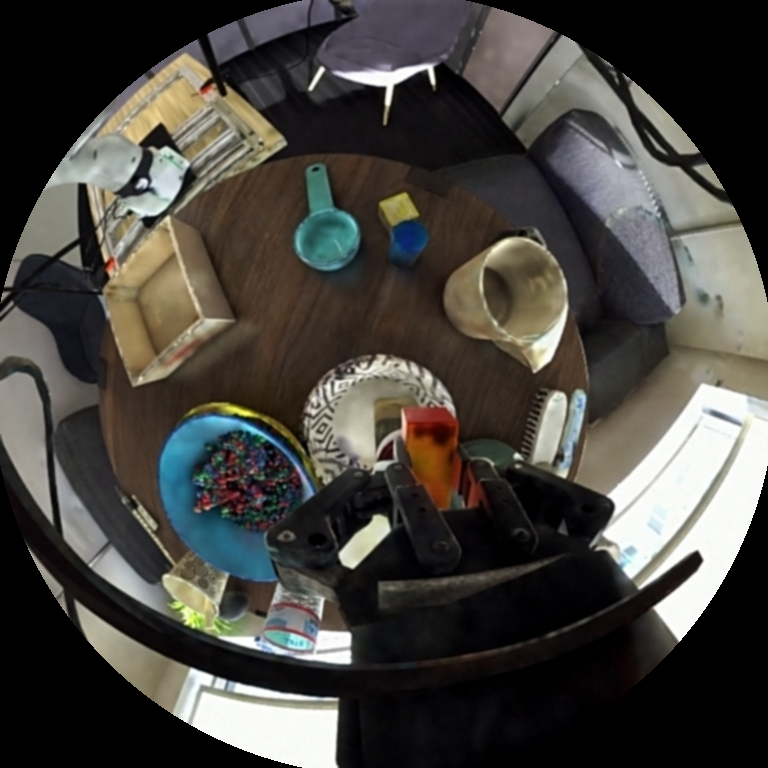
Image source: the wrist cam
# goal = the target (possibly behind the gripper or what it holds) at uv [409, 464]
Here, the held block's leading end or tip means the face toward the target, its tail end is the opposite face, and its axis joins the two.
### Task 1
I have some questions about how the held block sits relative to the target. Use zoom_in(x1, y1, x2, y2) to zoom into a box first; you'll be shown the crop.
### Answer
zoom_in(380, 360, 530, 510)
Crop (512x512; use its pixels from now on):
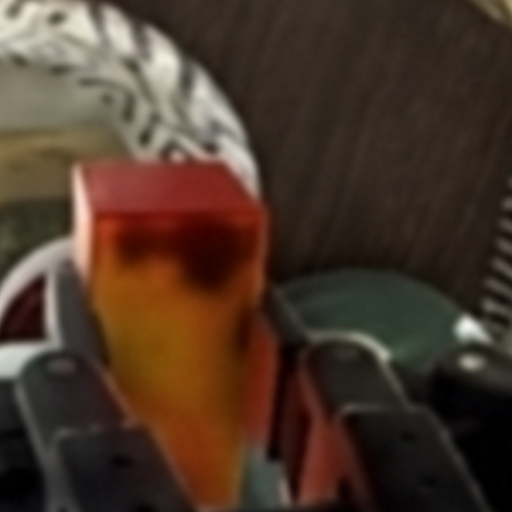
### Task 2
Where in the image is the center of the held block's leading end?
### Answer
[145, 305]
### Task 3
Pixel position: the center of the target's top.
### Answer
[100, 356]
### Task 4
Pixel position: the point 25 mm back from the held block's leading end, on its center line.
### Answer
[168, 366]
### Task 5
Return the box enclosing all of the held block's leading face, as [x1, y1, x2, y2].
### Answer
[70, 158, 225, 435]
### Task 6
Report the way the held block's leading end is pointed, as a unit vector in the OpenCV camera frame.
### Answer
[-0.02, -0.20, 0.98]
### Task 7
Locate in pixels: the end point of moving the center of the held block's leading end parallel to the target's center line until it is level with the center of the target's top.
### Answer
[144, 302]
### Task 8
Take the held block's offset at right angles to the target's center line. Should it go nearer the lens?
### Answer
No
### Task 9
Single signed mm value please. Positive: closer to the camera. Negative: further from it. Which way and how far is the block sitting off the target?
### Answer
8.2
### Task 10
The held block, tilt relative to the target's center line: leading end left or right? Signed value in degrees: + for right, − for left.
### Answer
1
